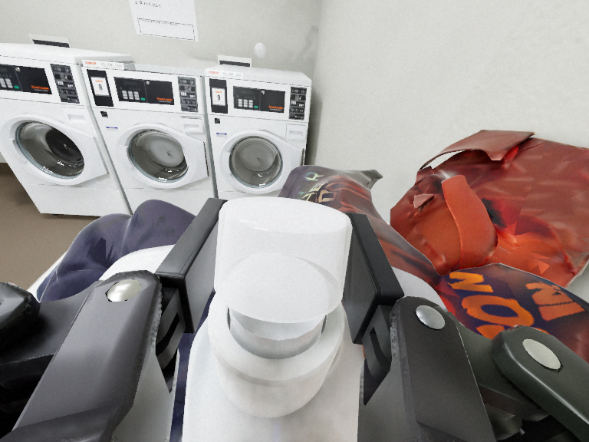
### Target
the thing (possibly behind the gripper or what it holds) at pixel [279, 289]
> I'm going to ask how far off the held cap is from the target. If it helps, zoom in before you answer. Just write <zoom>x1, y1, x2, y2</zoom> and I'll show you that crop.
<zoom>170, 190, 400, 420</zoom>
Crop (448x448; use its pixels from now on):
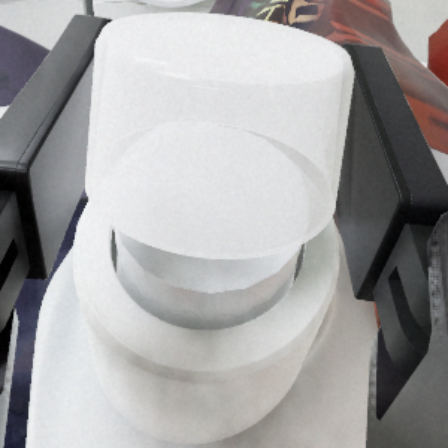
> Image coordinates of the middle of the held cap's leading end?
(214, 173)
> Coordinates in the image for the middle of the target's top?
(212, 194)
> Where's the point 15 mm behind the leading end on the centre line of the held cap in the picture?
(222, 98)
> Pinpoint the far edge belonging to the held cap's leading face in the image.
(217, 123)
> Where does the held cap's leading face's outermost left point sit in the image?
(90, 161)
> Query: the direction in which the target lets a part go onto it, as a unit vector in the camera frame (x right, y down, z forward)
[-0.10, 0.80, 0.59]
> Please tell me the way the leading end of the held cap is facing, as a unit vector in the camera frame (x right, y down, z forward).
[-0.12, 0.96, 0.26]
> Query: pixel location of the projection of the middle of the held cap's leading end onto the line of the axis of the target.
(215, 160)
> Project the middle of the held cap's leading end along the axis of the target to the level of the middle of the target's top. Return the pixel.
(211, 207)
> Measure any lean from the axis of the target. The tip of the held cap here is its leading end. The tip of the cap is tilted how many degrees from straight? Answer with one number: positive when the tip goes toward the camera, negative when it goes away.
+21°
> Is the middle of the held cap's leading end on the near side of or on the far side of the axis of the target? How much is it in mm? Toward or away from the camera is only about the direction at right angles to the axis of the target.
3.1 mm to the near side
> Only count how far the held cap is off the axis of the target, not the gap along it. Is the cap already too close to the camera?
Yes
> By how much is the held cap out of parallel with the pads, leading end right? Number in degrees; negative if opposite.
0
